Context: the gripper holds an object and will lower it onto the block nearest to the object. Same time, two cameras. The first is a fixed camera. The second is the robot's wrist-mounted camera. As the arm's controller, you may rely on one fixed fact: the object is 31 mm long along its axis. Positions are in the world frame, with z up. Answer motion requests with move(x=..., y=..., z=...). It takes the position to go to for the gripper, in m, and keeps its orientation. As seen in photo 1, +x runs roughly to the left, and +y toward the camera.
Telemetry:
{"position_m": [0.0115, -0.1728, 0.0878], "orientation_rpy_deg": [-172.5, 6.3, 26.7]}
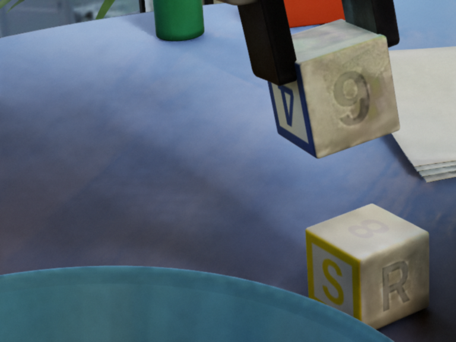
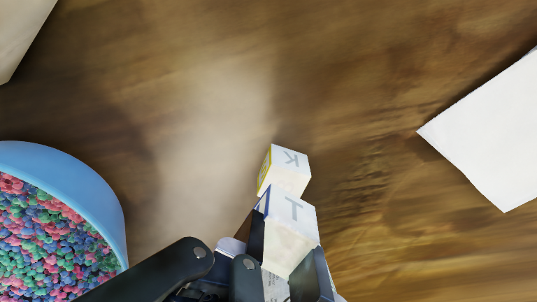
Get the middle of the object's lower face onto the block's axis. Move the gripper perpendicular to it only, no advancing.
move(x=0.0033, y=-0.1727, z=0.0878)
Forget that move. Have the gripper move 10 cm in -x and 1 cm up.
move(x=-0.0885, y=-0.1728, z=0.0978)
